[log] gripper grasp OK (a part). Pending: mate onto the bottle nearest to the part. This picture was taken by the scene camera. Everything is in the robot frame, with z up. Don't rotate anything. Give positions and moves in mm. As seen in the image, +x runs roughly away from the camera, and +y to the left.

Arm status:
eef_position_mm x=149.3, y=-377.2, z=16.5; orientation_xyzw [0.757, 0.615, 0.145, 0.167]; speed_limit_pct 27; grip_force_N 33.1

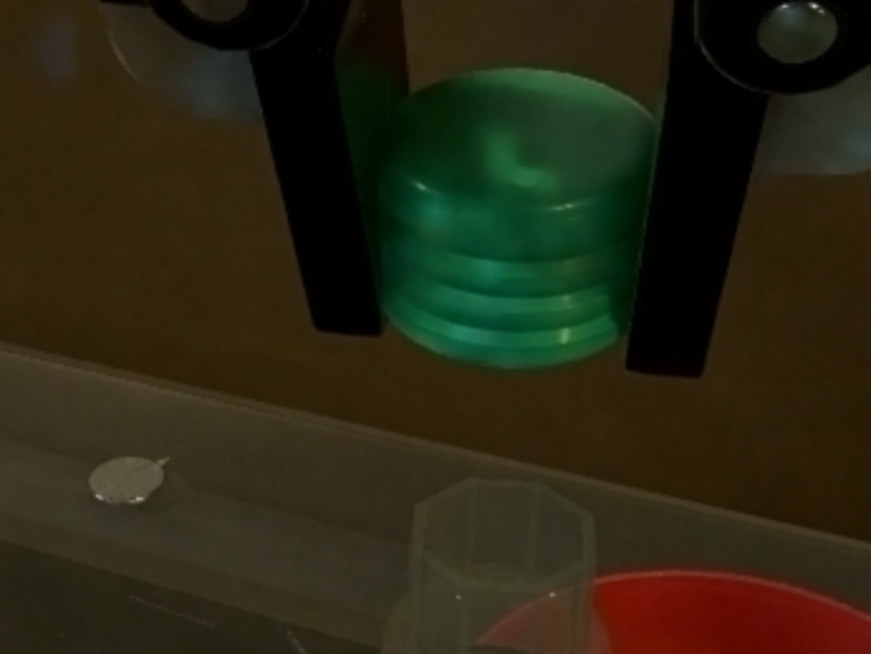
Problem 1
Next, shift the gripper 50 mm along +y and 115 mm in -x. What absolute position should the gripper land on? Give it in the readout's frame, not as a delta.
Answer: x=34.3, y=-327.2, z=16.5
